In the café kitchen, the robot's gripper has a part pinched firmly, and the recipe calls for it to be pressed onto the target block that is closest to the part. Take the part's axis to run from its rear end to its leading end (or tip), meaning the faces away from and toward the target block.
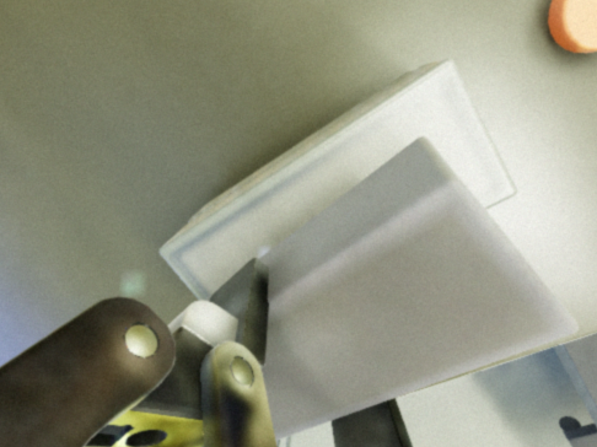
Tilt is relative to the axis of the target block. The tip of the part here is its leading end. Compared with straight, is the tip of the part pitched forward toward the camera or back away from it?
The tip is pitched forward toward the camera.
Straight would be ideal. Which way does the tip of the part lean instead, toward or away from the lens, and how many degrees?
Toward the lens, 10°
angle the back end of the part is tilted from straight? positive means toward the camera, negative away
-10°
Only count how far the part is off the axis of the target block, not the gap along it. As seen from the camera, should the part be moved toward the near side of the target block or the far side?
near
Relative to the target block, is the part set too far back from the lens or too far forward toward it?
Too far back from the lens, 24.7 mm.
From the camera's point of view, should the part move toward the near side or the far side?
Toward the near side.
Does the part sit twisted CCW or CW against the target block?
It sits twisted 9° CCW.
